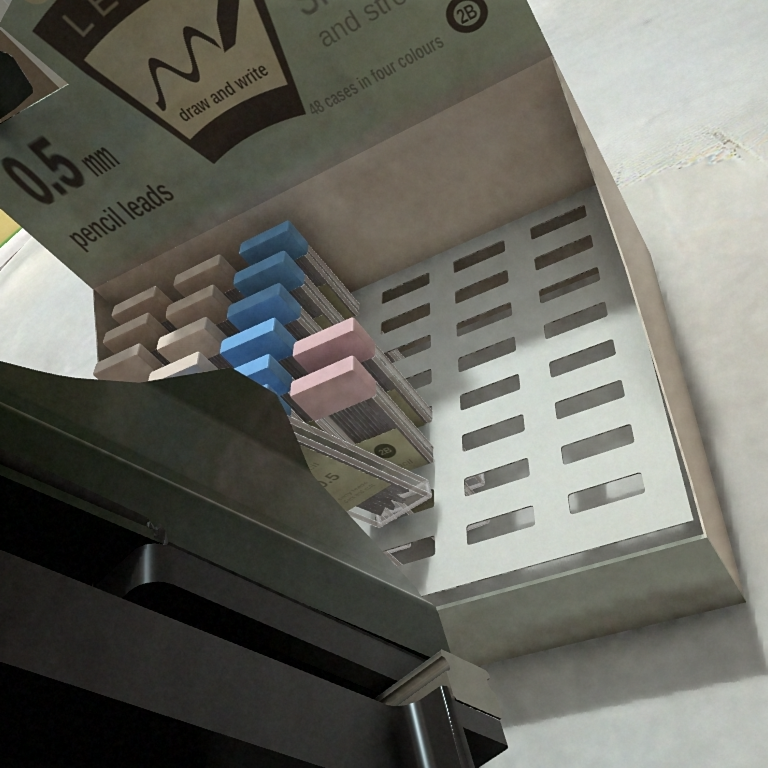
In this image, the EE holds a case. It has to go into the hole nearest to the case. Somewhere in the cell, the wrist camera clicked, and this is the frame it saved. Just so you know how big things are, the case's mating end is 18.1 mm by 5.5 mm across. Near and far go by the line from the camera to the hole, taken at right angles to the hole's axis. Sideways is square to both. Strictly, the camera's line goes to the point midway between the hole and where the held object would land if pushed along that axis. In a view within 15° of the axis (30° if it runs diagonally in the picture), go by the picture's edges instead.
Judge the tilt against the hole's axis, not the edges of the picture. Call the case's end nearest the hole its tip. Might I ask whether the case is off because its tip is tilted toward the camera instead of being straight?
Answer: No
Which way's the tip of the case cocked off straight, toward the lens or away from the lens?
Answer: Away
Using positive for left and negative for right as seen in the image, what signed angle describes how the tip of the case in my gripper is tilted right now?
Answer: -15°
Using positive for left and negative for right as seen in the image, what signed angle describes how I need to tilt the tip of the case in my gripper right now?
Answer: 15°
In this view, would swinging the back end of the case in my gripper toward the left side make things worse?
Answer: Yes
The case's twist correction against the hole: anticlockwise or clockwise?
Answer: The twist correction is clockwise.
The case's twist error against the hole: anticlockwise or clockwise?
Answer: The twist error is anticlockwise.
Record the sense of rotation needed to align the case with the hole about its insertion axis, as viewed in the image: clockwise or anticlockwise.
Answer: clockwise
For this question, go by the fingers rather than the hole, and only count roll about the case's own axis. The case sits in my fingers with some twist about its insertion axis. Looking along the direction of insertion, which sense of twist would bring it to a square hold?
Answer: Counterclockwise
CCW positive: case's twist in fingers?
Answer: -9°
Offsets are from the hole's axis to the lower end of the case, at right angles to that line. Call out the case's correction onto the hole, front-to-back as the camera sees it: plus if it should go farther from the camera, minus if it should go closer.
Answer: +2 mm
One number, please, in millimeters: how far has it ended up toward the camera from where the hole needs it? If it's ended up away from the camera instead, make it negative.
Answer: +2 mm
